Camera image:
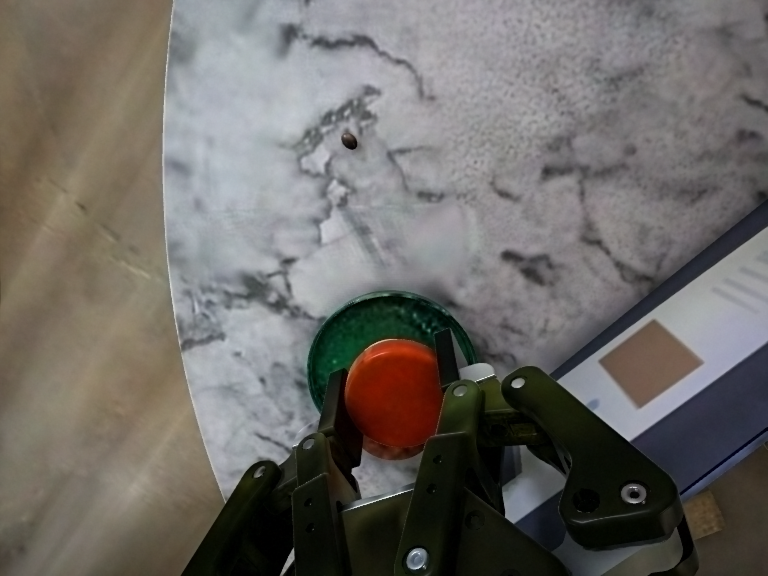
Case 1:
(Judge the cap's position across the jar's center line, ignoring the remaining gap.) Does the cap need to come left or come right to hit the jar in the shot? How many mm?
Left, 1.9 mm

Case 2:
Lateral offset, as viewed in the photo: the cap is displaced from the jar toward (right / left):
Right

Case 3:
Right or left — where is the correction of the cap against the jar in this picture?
Left

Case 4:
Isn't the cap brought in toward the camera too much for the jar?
Yes

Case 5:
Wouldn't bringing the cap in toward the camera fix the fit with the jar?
No

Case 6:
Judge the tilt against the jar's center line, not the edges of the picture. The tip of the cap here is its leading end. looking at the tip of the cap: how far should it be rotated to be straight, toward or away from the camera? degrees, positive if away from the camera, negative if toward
+7°

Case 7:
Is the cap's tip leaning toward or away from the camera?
It's leaning toward the camera.

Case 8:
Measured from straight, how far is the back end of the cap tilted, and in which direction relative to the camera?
7°, away from the camera
